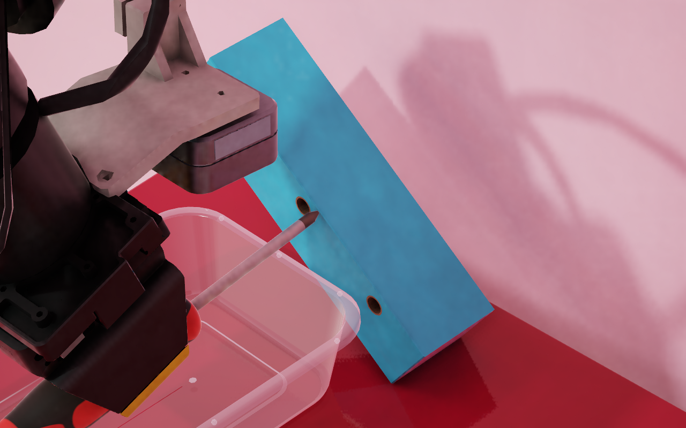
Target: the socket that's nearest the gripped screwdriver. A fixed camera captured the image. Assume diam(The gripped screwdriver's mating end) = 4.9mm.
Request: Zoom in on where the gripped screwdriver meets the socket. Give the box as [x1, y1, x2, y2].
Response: [260, 160, 370, 270]
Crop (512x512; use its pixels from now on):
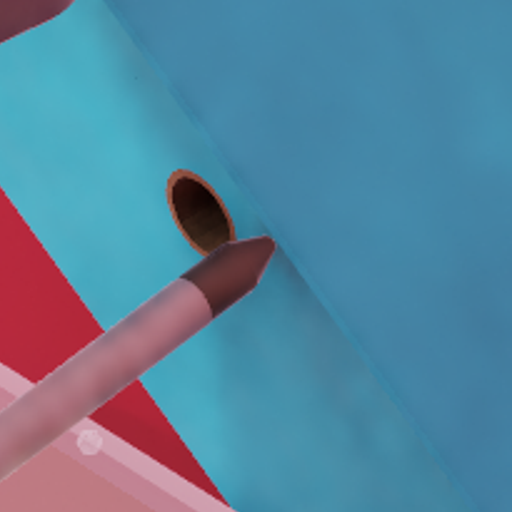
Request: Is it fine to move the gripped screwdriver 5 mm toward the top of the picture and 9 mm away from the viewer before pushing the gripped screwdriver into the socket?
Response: Not yet. Tilt the gripped screwdriver's back end 5.2° toward the top of the picture and 5.0° toward the viewer, pivoting on its leading end. Then make that move, and guide it straight in.
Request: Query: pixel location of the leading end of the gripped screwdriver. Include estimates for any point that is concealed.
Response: (271, 241)
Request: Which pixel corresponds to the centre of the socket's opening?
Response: (201, 216)
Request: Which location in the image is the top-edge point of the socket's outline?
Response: (177, 178)
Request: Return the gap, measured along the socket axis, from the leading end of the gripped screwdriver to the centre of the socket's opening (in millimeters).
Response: 1 mm
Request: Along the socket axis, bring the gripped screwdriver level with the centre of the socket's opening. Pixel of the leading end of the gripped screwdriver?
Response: (276, 238)
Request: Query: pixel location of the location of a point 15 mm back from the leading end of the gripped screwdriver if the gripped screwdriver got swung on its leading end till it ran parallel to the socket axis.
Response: (140, 321)
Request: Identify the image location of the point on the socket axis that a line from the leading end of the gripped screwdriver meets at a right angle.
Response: (196, 219)
